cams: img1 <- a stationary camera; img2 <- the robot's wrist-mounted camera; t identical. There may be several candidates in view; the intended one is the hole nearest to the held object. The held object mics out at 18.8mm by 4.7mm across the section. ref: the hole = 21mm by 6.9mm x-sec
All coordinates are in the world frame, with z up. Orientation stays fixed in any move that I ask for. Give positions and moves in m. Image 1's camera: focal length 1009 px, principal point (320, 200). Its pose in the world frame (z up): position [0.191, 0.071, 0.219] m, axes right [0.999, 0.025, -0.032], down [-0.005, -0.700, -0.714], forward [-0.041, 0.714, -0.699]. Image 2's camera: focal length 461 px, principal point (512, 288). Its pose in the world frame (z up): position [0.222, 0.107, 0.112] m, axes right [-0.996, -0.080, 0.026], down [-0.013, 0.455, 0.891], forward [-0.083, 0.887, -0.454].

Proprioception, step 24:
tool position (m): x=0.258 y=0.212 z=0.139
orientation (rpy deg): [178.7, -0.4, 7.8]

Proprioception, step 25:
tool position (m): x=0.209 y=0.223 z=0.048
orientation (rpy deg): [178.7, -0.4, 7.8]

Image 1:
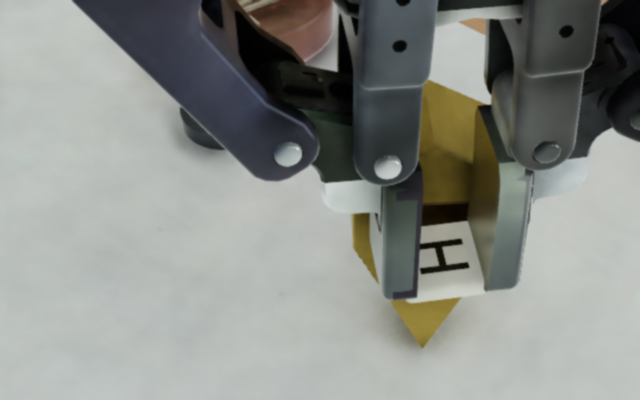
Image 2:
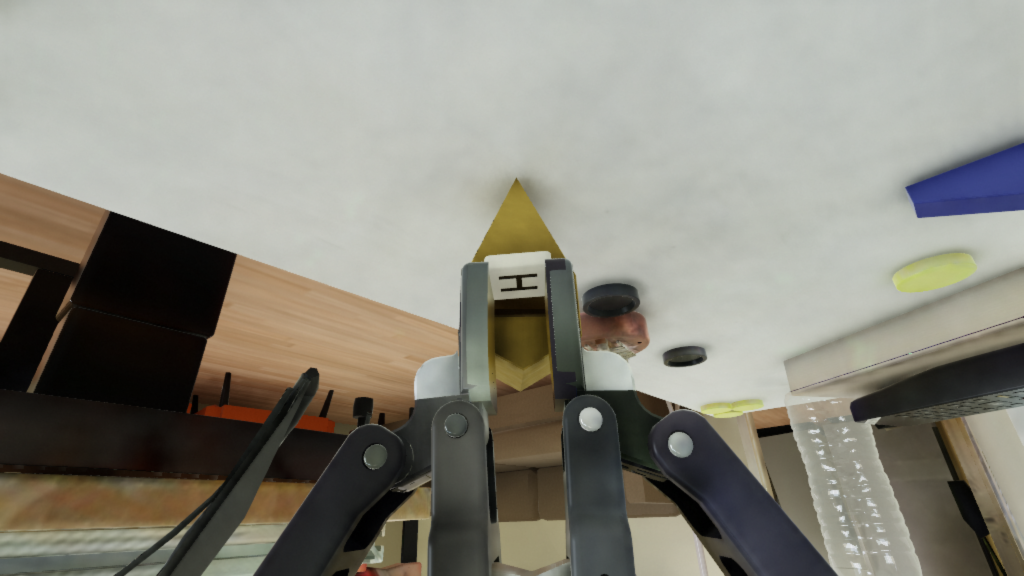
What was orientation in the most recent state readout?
[178.7, -0.4, 7.8]
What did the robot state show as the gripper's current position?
x=0.209 y=0.223 z=0.048
